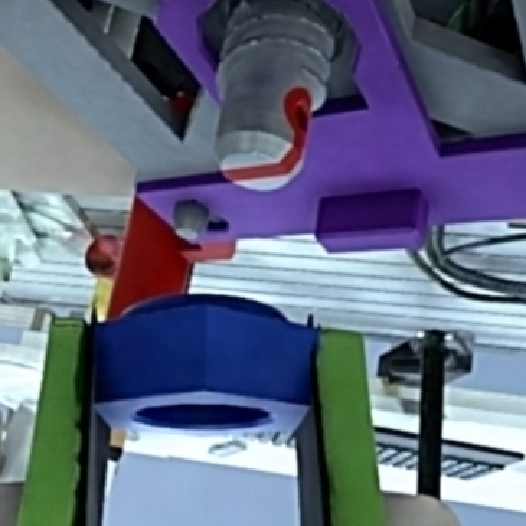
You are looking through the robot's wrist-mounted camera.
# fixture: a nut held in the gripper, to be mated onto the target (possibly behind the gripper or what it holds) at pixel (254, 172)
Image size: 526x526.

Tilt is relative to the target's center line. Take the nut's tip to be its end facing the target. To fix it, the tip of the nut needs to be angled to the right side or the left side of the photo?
It needs to be angled to the right side.
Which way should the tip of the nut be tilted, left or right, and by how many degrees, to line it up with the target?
Right, 10 degrees
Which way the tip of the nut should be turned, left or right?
It should be turned to the right.
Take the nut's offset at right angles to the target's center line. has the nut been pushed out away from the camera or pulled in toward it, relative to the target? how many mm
pulled in toward the camera, 2.8 mm
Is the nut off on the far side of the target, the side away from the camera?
No
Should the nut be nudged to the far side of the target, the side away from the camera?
Yes
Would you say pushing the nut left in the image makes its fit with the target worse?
Yes
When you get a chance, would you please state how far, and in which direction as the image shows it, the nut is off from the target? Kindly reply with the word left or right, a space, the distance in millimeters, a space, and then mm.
left 3.5 mm
